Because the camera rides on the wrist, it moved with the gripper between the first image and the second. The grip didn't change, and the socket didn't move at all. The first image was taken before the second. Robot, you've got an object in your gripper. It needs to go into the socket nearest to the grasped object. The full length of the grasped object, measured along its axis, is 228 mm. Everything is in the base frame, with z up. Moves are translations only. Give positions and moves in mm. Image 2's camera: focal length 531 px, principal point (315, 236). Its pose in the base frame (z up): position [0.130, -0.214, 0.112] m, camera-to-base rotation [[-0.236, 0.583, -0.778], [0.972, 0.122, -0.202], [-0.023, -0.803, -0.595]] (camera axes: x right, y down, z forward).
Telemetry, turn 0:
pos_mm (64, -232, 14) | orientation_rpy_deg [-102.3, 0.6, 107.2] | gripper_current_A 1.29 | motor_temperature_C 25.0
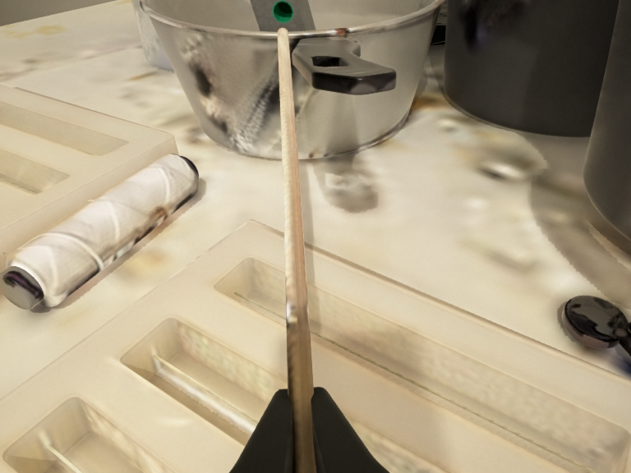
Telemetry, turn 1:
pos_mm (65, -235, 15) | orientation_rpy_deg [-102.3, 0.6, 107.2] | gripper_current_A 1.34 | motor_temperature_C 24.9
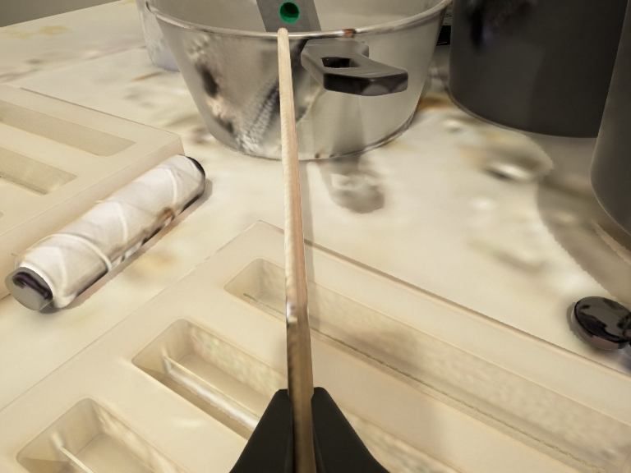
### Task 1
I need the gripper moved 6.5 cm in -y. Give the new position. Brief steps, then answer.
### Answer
Now at (65, -235, 15)
Move by (0, -65, 0)
x: 65 + 0 = 65
y: -235 - 65 = -300
z: 15 + 0 = 15
Answer: (65, -300, 15)
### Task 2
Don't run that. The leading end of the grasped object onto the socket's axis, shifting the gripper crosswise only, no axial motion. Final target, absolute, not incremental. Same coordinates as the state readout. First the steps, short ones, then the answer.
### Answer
Now at (65, -235, 15)
Move by (1, -4, -5)
x: 65 + 1 = 66
y: -235 - 4 = -239
z: 15 - 5 = 10
Answer: (66, -239, 10)
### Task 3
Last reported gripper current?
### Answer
1.34 A
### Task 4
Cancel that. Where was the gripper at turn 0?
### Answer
(64, -232, 14)
